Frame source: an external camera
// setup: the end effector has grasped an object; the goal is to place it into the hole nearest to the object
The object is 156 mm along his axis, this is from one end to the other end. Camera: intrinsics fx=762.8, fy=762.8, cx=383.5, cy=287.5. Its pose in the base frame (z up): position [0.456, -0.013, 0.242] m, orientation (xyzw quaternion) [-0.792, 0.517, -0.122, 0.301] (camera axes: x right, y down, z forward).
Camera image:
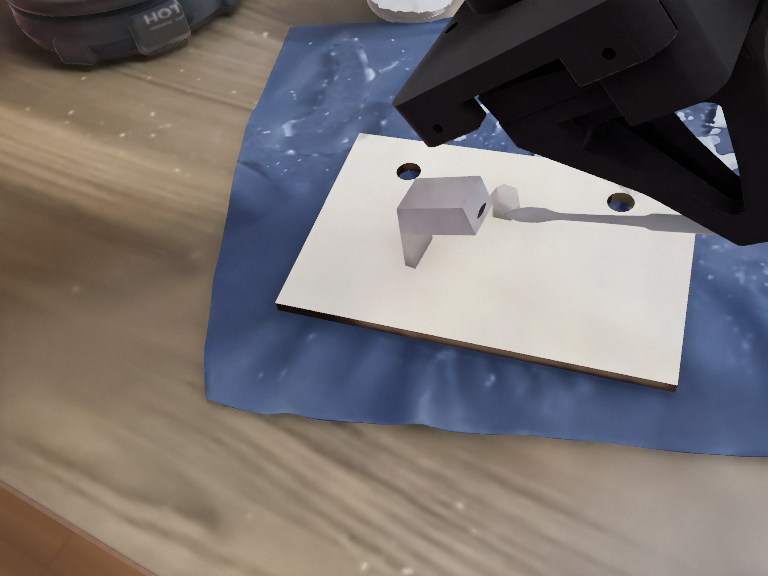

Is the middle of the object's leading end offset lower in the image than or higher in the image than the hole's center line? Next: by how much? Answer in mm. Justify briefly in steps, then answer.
Leading end at [502, 213], hole at [481, 210]
Gap along the axis ≈ 9.6 mm
Pushed straight in, it lands at [478, 213]
Its miss has a component of 2.7 px toward the bottom of the picture
Scale that way ≈ 2.86 px/mm
Offset = 2.7 / 2.86 = 0.9 mm
Answer: Lower, 0.9 mm
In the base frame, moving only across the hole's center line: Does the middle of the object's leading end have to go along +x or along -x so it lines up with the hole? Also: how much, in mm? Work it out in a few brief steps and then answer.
Move toward the bottom of the picture ≈ -0.9 mm, along [-0.69, -0.26, -0.68]
Move to the far side ≈ 1.9 mm, along [0.72, -0.24, -0.64]
x: -0.9 × -0.69 + 1.9 × 0.72 = 2.0 mm
Answer: +x, 2.0 mm
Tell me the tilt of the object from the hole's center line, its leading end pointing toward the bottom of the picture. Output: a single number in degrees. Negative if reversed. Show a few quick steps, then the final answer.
Leading end at [502, 213]
50 mm back along its center line: [650, 222]
If it were straight, that would be at [649, 212]
The difference has a component of 10.8 px toward the bottom of the picture
At about 3.29 px/mm, that's 10.8 / 3.29 = 3.3 mm
Its rear end leans asin(3.3 / 50) = 4° that way, so its leading end points toward the top of the picture
Answer: -4
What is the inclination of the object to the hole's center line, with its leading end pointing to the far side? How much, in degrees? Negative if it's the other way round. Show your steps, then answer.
Leading end at [502, 213]
50 mm back along its center line: [650, 222]
If it were straight, that would be at [649, 212]
The difference has a component of 2.3 px to the far side
At about 1.1 px/mm, that's 2.3 / 1.1 = 2.1 mm
Its rear end leans asin(2.1 / 50) = 2° that way, so its leading end points to the near side
Answer: -2
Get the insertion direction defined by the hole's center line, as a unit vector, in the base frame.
[0.00, 0.94, -0.35]
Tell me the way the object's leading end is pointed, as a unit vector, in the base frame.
[0.02, 0.96, -0.28]
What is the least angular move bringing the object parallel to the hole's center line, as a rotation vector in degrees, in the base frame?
[-4, 0, 1]
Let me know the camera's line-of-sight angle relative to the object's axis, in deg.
64 degrees
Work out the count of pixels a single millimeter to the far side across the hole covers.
1.4
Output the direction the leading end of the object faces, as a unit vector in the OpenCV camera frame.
[-0.82, -0.12, 0.57]
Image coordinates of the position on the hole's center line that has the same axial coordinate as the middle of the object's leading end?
[505, 210]
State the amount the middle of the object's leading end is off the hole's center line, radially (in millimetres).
2.1 mm
